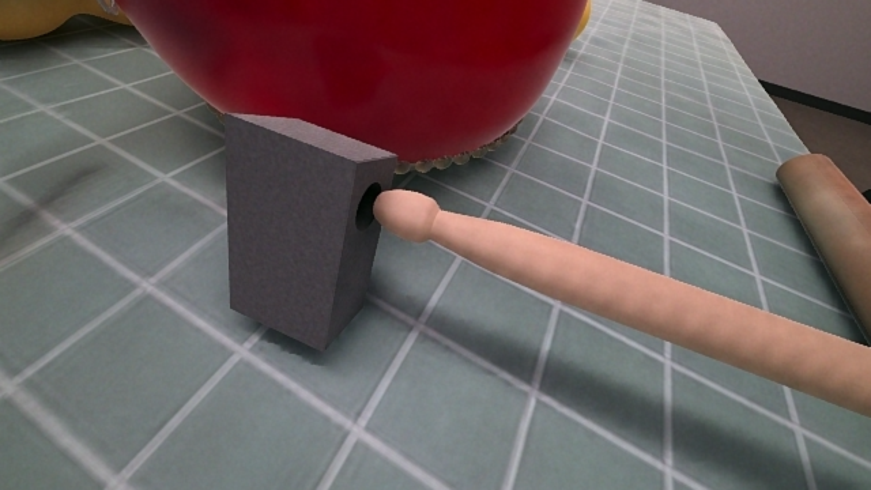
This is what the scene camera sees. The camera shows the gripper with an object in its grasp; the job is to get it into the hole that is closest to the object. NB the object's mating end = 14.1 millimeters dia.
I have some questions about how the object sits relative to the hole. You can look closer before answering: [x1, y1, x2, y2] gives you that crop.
[320, 60, 590, 330]
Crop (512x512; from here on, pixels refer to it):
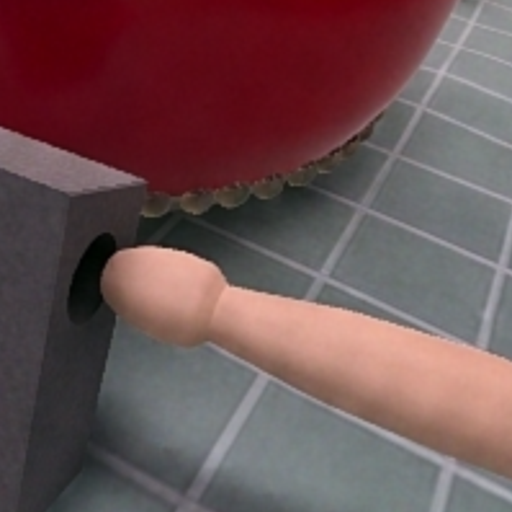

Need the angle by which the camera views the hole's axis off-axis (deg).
68.1

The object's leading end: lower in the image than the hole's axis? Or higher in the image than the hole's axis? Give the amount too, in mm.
1.7 mm higher

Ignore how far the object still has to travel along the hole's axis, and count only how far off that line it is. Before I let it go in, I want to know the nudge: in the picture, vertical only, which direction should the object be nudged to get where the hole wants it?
Down

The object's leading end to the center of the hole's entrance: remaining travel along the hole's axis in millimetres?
0.7 mm

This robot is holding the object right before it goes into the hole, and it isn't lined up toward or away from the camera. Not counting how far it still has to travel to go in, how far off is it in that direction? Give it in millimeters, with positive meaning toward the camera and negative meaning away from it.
-2.8 mm

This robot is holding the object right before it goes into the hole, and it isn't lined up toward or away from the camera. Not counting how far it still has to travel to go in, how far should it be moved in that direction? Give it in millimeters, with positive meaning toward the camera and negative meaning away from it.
+2.8 mm

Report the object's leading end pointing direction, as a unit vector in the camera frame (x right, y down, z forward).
[-0.93, -0.35, 0.12]

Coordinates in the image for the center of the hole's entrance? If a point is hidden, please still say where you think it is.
(93, 279)

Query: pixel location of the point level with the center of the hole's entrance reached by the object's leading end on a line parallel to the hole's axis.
(104, 271)

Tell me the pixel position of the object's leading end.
(108, 273)

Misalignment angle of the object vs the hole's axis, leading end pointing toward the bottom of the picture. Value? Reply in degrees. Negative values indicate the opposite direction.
1.2

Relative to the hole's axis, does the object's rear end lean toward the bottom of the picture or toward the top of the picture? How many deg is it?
1.2° up
